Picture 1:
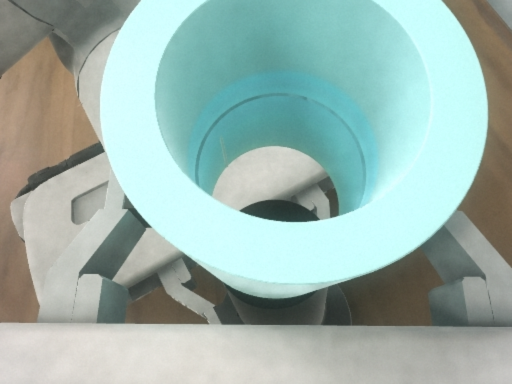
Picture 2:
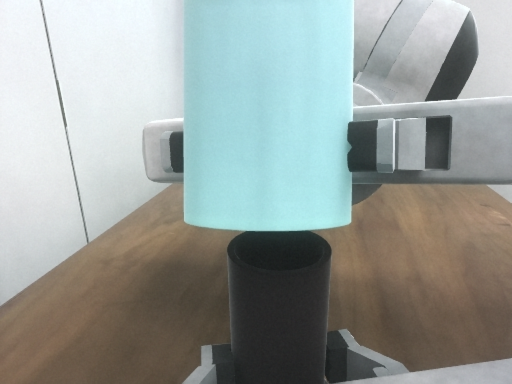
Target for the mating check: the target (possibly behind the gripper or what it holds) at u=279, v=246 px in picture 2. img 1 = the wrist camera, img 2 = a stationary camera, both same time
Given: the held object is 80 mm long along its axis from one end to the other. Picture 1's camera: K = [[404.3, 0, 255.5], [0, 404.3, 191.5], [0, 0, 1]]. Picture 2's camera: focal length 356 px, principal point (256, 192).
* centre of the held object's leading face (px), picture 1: (274, 205)
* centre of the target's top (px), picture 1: (272, 249)
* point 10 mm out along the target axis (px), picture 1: (271, 238)
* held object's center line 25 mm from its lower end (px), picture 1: (277, 185)
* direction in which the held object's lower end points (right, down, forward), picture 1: [0.01, 0.28, 0.96]
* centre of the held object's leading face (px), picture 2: (266, 219)
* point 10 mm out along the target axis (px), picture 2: (278, 224)
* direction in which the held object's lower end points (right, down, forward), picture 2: [0.00, 1.00, 0.04]
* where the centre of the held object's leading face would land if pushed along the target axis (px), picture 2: (267, 256)
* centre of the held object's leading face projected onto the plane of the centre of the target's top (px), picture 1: (276, 226)

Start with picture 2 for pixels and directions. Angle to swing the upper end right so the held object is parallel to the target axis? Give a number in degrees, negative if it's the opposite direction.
-1

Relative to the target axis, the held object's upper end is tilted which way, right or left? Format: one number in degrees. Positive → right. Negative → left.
+1

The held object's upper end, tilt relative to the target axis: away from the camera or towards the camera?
away

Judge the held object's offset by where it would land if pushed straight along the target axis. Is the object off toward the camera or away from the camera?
toward the camera
